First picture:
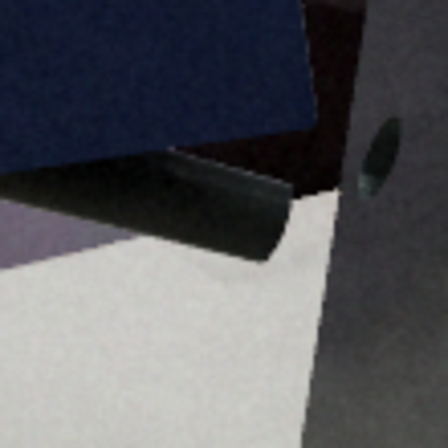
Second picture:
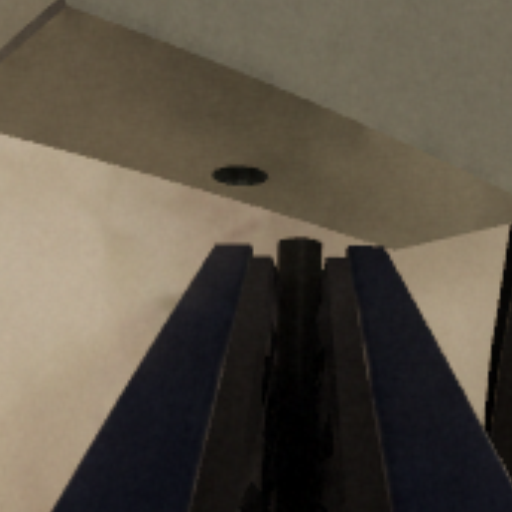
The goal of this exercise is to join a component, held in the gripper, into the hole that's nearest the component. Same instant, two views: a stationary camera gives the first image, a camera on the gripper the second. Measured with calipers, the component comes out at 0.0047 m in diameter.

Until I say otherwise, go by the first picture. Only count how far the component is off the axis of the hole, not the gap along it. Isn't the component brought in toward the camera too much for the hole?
Yes

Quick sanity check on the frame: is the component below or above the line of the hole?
Below

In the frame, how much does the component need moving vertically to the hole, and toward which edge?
5.5 mm, toward the top edge

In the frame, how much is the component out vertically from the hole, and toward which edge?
5.5 mm, toward the bottom edge
